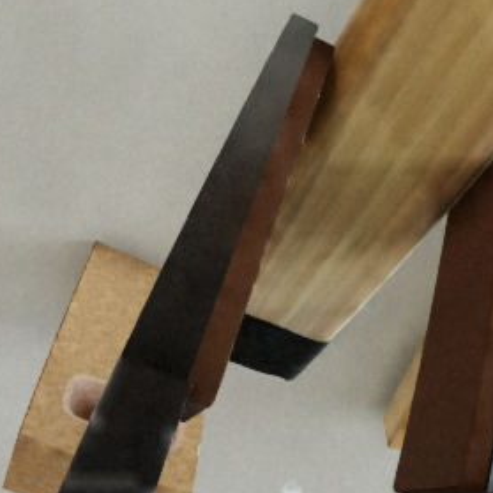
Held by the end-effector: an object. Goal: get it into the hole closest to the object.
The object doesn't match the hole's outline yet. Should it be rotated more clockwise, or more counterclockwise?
It should be rotated more counterclockwise.
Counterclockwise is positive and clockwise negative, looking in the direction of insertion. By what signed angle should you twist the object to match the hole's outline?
+3°
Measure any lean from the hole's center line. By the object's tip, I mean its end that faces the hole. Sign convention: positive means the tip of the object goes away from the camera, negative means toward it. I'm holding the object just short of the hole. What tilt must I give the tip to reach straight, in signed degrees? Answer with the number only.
-12
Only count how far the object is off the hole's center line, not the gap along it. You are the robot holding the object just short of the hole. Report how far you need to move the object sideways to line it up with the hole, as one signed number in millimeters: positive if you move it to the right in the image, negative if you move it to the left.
-13.5 mm
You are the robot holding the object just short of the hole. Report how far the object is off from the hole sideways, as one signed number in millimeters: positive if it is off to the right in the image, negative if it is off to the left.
+13.5 mm
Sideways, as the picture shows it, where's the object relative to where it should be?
Too far right
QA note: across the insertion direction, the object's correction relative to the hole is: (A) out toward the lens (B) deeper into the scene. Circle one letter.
A
